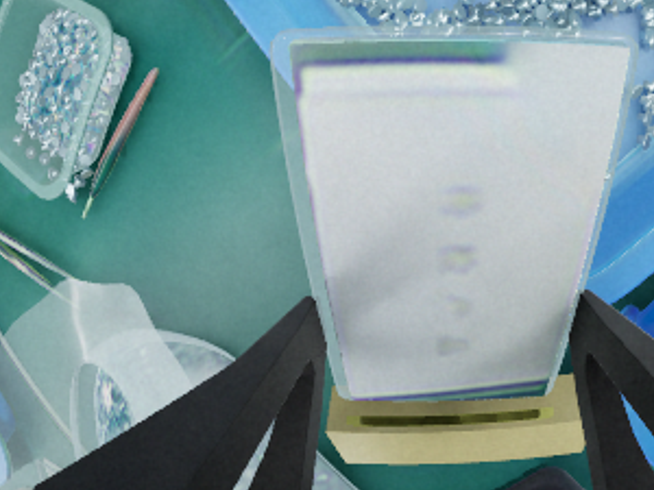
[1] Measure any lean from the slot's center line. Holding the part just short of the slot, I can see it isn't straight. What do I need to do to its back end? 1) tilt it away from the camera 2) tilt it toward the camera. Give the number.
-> 2
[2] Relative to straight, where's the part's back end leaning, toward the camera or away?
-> It's leaning away from the camera.
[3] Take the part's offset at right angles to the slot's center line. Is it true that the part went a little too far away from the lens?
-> No
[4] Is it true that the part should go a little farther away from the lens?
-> Yes
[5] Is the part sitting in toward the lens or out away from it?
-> in
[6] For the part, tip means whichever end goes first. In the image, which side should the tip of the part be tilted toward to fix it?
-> Right
